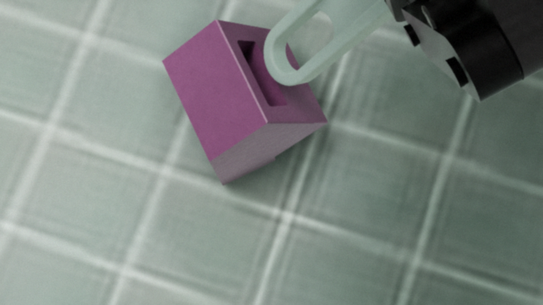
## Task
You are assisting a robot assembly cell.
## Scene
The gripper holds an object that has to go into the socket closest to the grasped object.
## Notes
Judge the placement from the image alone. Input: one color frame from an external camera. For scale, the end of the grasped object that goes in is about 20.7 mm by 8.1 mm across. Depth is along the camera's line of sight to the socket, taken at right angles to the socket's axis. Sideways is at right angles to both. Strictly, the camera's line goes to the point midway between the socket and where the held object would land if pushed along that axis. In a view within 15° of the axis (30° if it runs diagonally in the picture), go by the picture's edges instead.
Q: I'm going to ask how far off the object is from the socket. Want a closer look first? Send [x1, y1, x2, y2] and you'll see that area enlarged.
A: [200, 0, 390, 190]
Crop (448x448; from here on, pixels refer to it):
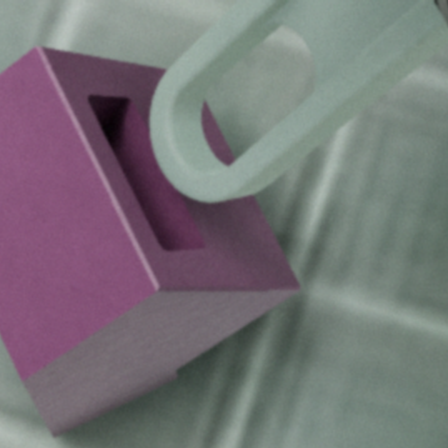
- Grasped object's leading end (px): (173, 163)
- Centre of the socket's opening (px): (146, 172)
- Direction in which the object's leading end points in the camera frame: [-0.62, 0.48, 0.63]
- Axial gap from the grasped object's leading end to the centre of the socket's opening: 2.4 mm
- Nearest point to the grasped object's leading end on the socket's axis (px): (160, 163)
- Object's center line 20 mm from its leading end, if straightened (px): (285, 84)
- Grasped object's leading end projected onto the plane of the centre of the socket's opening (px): (160, 173)
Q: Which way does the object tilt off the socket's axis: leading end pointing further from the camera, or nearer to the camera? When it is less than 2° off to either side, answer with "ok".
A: Further
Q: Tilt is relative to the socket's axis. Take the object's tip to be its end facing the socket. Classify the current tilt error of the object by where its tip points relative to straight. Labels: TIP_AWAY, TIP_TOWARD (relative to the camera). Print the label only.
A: TIP_AWAY
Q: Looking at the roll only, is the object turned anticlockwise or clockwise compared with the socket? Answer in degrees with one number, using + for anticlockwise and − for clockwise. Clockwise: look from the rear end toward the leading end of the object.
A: -1
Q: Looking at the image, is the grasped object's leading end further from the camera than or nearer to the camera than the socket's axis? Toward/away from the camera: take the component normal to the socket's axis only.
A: Further
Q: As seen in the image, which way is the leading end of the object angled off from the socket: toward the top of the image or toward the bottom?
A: bottom
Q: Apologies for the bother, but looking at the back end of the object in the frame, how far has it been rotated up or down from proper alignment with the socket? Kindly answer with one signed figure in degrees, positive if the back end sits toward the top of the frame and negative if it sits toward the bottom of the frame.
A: +5°
